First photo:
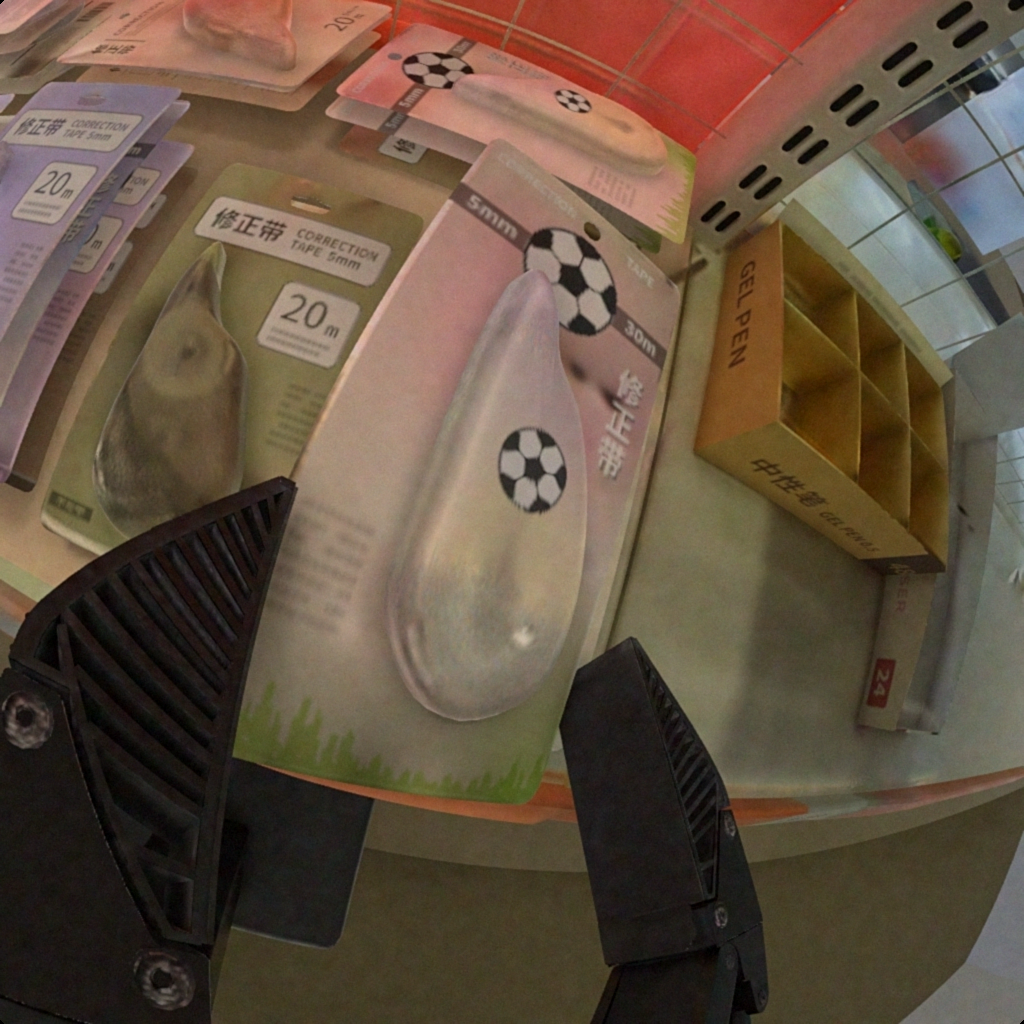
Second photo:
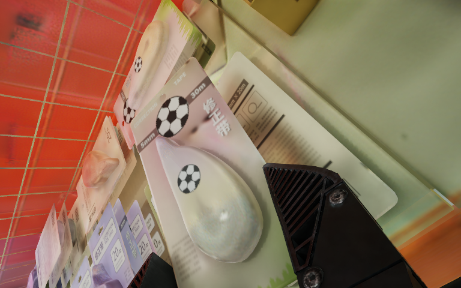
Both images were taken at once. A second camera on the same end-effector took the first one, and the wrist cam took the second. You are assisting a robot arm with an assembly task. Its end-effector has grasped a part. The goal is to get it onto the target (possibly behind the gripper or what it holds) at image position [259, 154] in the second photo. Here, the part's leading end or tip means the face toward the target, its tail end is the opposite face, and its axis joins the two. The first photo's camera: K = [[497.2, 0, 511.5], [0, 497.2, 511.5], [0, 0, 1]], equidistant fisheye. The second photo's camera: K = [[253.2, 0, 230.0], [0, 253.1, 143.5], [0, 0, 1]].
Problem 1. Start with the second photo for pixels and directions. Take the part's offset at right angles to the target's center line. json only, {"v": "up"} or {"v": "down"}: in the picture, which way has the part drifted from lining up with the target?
{"v": "down"}
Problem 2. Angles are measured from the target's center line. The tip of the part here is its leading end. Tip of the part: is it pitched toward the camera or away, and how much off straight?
Away, 10.6°
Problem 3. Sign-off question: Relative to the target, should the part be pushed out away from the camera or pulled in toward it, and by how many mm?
In toward the camera, 12.4 mm
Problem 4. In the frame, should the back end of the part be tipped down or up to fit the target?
down
